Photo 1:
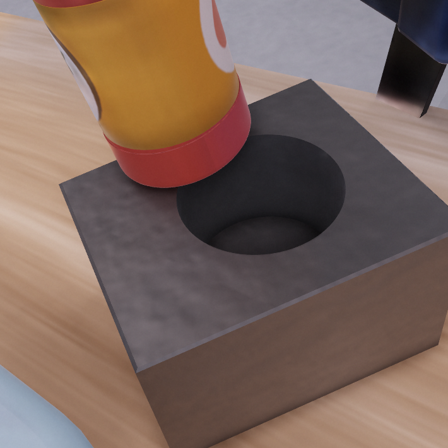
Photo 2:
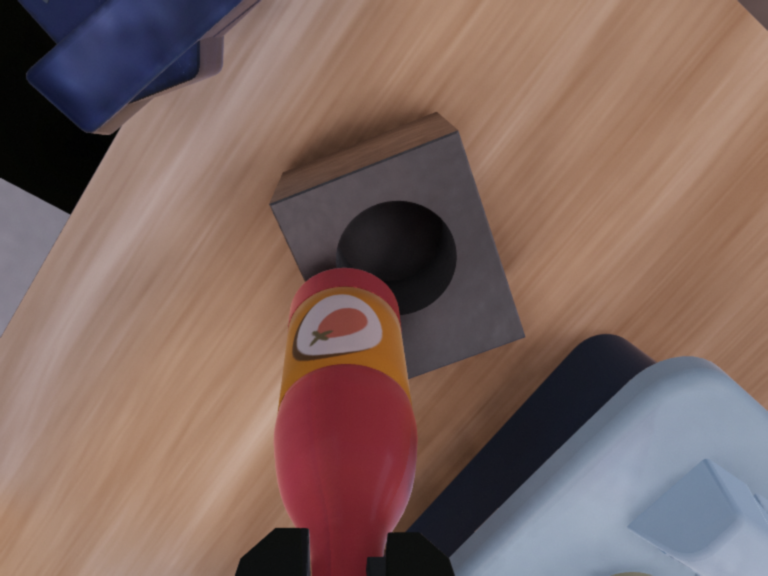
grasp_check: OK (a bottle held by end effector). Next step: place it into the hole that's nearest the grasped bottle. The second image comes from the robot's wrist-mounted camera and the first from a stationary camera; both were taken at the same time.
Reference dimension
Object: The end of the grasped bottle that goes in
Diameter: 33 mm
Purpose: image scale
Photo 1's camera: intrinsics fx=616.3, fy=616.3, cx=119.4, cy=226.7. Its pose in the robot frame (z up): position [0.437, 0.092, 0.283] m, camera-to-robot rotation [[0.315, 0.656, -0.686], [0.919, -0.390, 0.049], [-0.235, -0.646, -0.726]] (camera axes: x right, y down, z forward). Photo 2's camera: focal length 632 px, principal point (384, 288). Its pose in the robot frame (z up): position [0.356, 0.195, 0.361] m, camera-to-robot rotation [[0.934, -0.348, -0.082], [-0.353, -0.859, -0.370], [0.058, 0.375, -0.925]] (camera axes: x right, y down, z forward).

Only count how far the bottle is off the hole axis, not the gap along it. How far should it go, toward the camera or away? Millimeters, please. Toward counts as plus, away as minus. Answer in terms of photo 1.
+17 mm
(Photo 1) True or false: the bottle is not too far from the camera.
False
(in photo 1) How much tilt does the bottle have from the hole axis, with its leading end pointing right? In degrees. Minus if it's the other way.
8
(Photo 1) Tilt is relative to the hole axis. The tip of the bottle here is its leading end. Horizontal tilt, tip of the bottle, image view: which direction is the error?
Right
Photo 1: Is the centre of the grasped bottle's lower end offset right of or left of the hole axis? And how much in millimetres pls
15 mm left
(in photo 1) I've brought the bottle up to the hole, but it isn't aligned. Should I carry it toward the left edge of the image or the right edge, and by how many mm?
The right edge, 15 mm
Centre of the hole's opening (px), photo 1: (257, 189)
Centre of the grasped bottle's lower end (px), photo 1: (184, 140)
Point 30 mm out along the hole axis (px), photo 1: (246, 79)
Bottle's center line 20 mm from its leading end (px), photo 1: (156, 73)
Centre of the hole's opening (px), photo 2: (396, 260)
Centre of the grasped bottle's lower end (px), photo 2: (344, 313)
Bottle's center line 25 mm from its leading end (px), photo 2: (344, 362)
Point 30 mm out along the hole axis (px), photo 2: (405, 298)
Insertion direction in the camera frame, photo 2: [-0.06, -0.37, 0.93]
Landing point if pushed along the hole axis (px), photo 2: (344, 307)
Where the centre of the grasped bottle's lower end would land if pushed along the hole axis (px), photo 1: (186, 152)
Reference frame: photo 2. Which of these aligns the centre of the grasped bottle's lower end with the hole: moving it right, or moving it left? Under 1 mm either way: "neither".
Right
